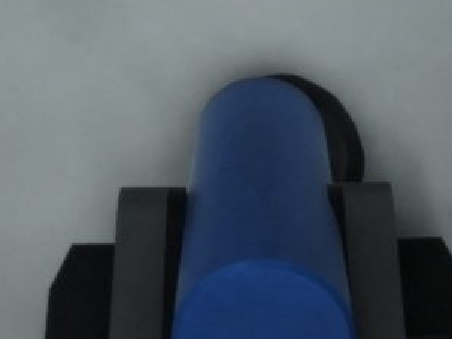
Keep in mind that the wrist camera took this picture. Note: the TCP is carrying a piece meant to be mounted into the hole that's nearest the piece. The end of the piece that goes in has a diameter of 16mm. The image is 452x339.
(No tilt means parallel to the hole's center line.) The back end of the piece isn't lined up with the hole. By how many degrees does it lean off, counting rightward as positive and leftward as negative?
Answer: +13°

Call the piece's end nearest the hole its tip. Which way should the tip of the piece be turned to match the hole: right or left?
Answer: Right

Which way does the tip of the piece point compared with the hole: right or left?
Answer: Left

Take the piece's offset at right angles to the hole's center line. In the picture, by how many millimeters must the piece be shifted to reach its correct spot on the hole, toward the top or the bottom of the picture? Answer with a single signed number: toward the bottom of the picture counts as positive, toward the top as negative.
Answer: +3.5 mm

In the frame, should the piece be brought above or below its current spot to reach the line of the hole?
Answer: Below

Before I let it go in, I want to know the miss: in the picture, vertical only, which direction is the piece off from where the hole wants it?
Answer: Up

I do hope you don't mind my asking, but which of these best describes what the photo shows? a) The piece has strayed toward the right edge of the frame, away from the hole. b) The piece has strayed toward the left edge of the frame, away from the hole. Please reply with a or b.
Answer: b

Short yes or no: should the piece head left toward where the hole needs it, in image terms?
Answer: No

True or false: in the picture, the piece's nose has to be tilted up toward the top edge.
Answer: False
